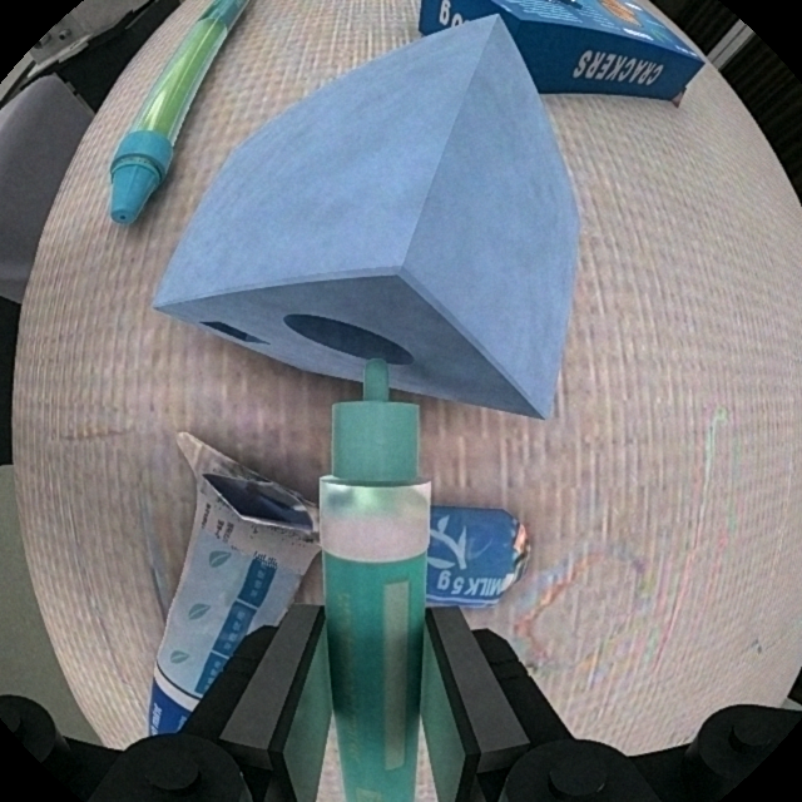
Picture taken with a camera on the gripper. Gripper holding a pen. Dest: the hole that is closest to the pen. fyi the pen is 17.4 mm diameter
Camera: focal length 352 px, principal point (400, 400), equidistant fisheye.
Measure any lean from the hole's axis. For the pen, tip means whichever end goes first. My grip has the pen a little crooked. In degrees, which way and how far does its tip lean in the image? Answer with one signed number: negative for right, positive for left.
16°
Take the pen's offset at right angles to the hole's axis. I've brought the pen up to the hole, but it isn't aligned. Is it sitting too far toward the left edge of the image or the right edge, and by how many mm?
The right edge, 5 mm
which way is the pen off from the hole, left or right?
right
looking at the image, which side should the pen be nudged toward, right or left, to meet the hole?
left
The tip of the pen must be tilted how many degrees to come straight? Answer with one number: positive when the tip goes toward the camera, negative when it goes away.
+3°
